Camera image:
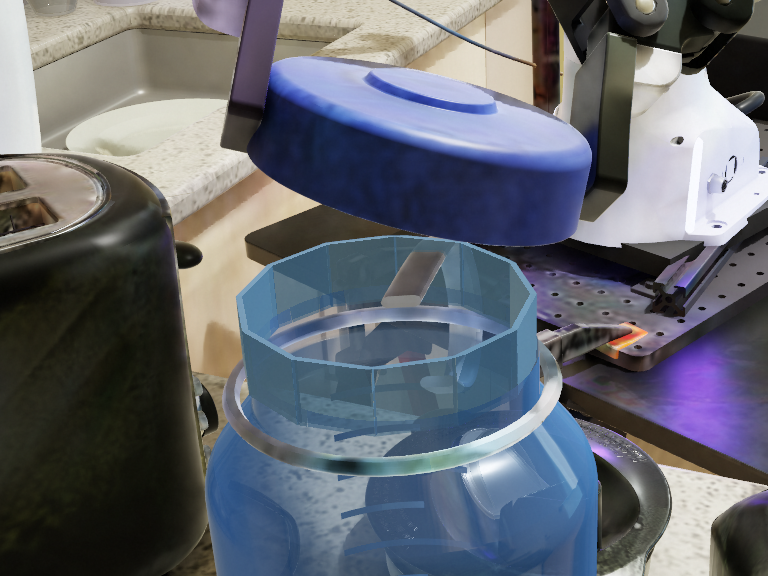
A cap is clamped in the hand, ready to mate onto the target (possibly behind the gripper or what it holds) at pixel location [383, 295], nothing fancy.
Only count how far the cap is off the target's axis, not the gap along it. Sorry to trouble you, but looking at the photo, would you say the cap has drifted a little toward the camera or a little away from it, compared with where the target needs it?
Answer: away

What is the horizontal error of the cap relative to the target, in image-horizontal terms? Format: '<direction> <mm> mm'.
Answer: right 7.5 mm

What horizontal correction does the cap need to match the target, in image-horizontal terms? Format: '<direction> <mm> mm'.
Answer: left 7.5 mm

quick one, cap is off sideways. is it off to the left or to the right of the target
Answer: to the right

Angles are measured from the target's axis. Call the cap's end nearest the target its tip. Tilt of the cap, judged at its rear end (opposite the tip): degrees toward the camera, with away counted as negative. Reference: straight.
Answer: -4°

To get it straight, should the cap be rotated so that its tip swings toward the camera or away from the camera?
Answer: Away from the camera

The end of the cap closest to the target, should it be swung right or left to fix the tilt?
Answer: It should be swung right.

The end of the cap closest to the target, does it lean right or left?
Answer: It leans left.
